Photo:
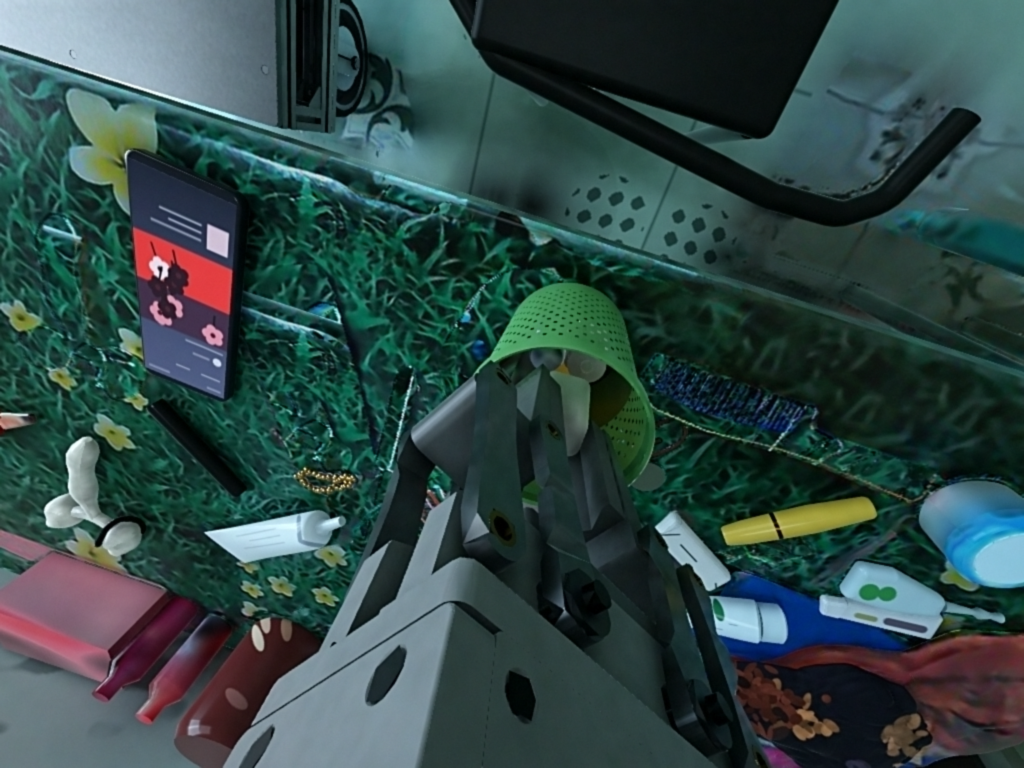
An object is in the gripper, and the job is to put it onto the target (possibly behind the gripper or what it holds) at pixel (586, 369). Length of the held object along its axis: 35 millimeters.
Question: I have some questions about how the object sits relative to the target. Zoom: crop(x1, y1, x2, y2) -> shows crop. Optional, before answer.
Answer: crop(500, 350, 600, 450)
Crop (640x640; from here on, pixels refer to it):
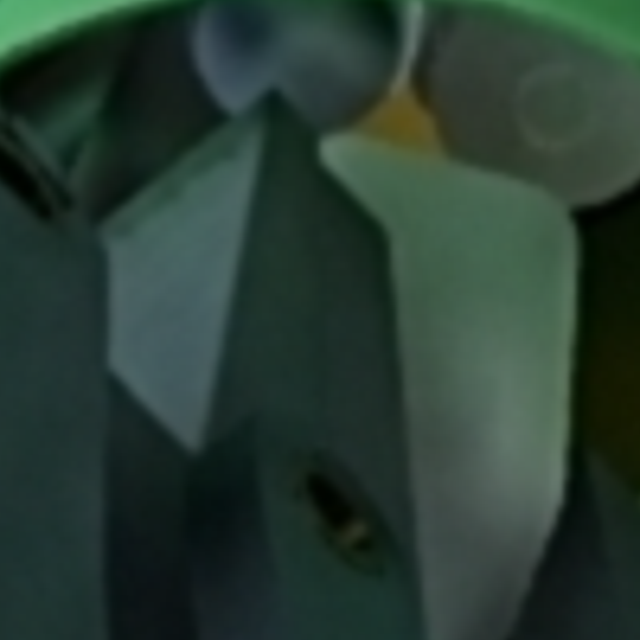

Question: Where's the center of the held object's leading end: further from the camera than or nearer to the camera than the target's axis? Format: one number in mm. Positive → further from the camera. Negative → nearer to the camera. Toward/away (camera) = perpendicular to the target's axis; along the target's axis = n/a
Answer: -1

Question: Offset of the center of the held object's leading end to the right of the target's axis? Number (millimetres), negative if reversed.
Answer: -10

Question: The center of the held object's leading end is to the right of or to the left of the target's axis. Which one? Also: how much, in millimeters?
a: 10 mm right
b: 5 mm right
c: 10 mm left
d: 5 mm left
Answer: c
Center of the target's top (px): [553, 125]
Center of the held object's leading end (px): [410, 274]
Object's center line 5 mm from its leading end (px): [404, 309]
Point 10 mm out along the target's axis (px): [551, 180]
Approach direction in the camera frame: [0.17, -0.46, 0.87]
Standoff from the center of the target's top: 28 mm
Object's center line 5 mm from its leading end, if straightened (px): [405, 308]
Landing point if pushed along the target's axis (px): [431, 108]
